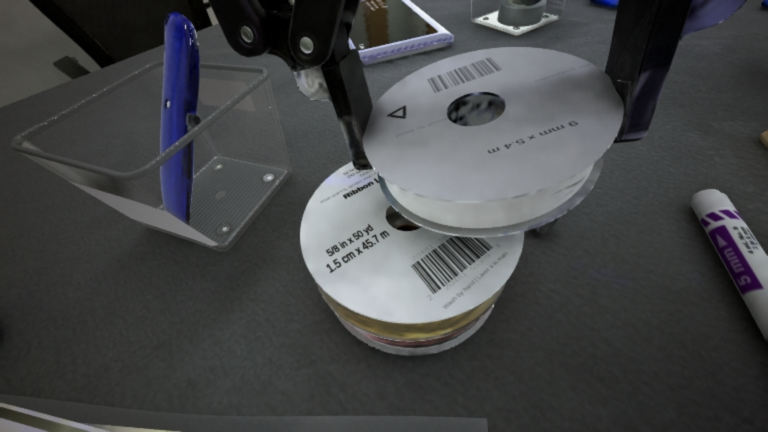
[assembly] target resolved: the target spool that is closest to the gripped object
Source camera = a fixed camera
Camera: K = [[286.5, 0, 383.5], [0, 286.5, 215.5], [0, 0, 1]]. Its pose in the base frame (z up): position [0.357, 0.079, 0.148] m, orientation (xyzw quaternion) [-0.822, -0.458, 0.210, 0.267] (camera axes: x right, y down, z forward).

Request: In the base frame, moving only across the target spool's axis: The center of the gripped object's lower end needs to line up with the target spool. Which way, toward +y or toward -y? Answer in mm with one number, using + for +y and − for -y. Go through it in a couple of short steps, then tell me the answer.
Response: Move to the right ≈ -27.2 mm, along [0.64, 0.77, 0.00]
Move away from the viewer ≈ -13.5 mm, along [-0.77, 0.64, 0.00]
y: -27.2 × 0.77 + -13.5 × 0.64 = -29.6 mm
Final answer: -29.6

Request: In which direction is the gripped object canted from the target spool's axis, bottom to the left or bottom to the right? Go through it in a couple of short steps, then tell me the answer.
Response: Bottom at [476, 150]
10 mm back along its center line: [476, 129]
If it were straight, that would be at [480, 128]
The difference has a component of 4.7 px to the left
At about 2.8 px/mm, that's 4.7 / 2.8 = 1.7 mm
Its top leans asin(1.7 / 10) = 10° that way, so its bottom points to the right
Final answer: right

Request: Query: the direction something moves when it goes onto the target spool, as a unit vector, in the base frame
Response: [0.00, 0.00, -1.00]

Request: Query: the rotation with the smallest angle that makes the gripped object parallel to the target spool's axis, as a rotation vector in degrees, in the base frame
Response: [-9, 4, 0]

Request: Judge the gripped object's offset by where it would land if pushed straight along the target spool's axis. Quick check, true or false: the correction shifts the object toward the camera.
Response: True

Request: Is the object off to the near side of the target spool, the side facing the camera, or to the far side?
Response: far

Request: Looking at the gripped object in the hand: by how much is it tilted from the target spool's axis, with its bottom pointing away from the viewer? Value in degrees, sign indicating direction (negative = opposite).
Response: 3

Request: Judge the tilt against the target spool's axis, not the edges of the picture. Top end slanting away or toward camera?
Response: toward

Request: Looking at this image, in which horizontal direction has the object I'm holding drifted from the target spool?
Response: To the right.
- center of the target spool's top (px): [407, 212]
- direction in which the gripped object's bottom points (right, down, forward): [0.27, 0.59, 0.76]
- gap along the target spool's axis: 25.4 mm
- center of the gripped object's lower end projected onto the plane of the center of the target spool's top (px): [468, 194]
